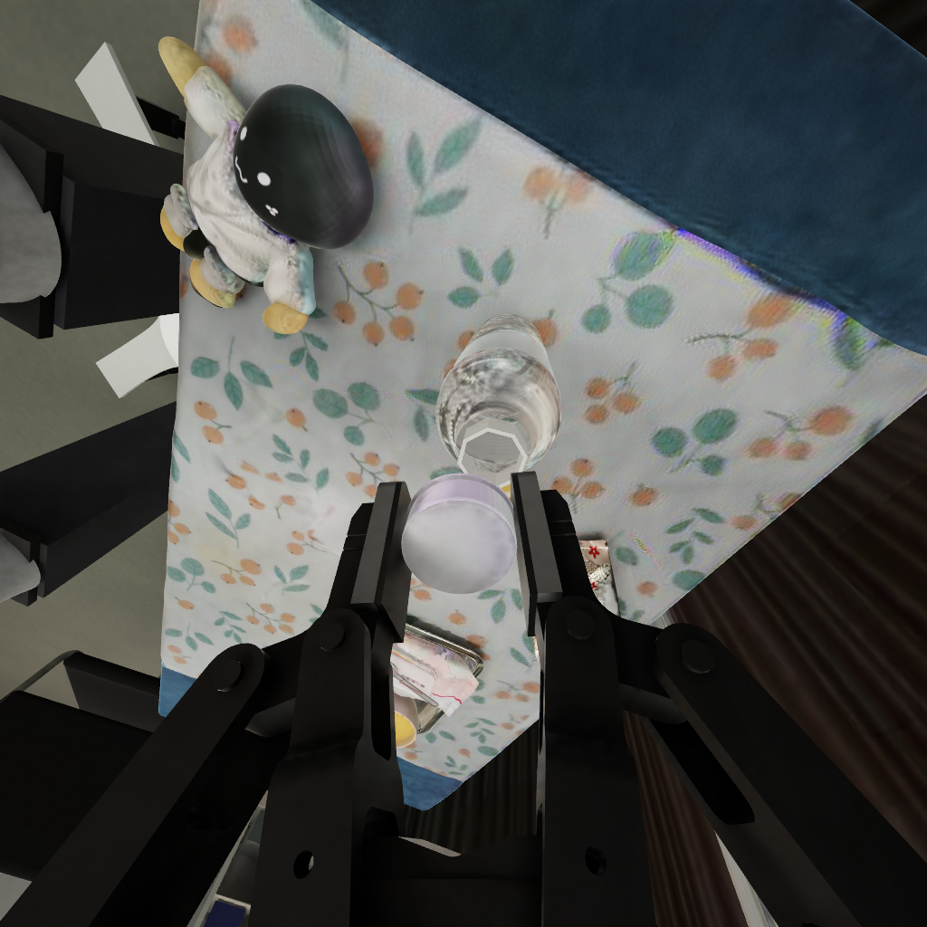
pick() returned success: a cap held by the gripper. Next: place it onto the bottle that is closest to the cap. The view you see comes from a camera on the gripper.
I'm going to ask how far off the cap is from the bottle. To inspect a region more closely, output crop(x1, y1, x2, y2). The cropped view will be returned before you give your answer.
crop(360, 380, 560, 580)
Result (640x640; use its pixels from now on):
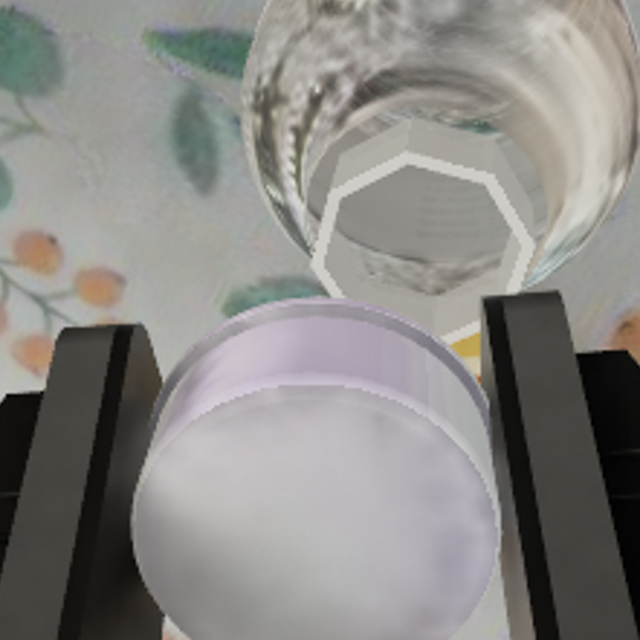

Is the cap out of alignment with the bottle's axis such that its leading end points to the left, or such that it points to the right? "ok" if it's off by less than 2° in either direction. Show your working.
Leading end at (322, 453)
10 mm back along its center line: (318, 518)
If it were straight, that would be at (306, 526)
The difference has a component of 10.0 px to the right
At about 12.06 px/mm, that's 10.0 / 12.06 = 0.8 mm
Its back end leans asin(0.8 / 10) = 5° that way, so its leading end points to the left
So: left

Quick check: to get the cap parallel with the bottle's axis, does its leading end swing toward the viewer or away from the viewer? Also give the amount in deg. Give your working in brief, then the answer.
If it were straight, the cap would be seen about 38° from end-on
It's seen about 32° from end-on
Its back end leans 38 - 32 = 6° toward the viewer, so its leading end points away from the viewer
So: toward, 6°

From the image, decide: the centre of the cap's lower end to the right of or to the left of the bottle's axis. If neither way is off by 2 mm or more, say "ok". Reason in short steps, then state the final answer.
Leading end at (322, 453), bottle at (420, 256)
Gap along the axis ≈ 35.2 mm
Pushed straight on, it lands at (362, 269)
Its miss has a component of 55.5 px to the left
Scale that way ≈ 8.67 px/mm
Offset = 55.5 / 8.67 = 6.4 mm
So: left

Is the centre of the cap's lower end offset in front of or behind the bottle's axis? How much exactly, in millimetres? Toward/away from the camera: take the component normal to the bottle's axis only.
behind, 3.0 mm

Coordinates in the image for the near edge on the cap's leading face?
(345, 296)

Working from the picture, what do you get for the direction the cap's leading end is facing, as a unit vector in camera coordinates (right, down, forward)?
[0.03, -0.40, 0.92]

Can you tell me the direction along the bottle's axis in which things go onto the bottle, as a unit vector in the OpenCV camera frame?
[0.13, -0.47, 0.87]

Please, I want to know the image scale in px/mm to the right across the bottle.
8.7

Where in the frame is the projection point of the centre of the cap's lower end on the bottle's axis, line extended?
(397, 438)
